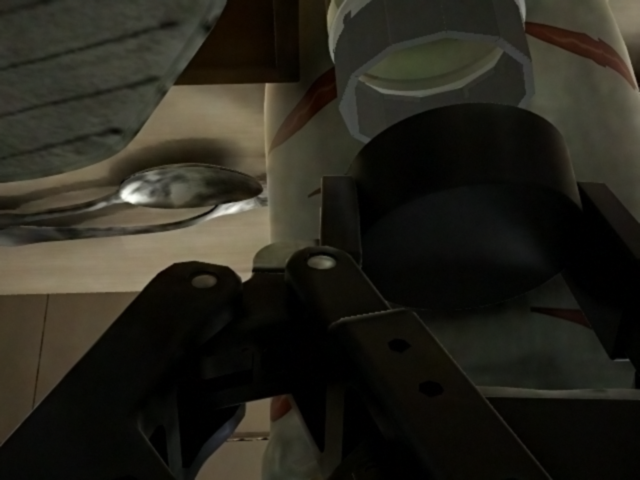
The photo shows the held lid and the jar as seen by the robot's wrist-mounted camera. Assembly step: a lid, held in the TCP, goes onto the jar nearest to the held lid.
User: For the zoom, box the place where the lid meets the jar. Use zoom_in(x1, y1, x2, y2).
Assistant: zoom_in(230, 0, 580, 350)
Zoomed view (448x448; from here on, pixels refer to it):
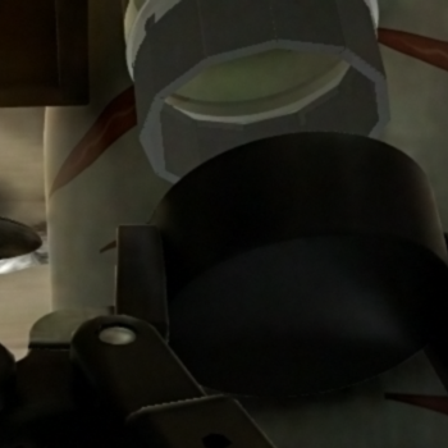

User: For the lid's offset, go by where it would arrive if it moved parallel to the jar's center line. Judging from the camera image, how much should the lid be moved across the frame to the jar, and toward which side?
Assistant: 0.9 mm toward the left

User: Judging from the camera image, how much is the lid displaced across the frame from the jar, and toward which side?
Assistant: 0.9 mm toward the right

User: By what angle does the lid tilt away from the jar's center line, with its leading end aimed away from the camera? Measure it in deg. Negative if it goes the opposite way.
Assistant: 6

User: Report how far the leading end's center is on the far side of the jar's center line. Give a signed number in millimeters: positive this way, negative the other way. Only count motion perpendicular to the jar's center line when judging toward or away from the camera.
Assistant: 7.9

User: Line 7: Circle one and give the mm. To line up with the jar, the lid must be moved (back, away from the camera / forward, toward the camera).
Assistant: Forward, toward the camera, 7.9 mm

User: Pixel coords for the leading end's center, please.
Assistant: (286, 231)

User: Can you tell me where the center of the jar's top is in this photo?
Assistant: (265, 130)

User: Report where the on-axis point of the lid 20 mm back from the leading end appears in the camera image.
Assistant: (303, 327)

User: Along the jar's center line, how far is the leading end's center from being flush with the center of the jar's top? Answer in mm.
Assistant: 16.4 mm

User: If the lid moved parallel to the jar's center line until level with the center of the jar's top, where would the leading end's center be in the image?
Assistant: (274, 156)

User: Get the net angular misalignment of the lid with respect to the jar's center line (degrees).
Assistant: 6 deg
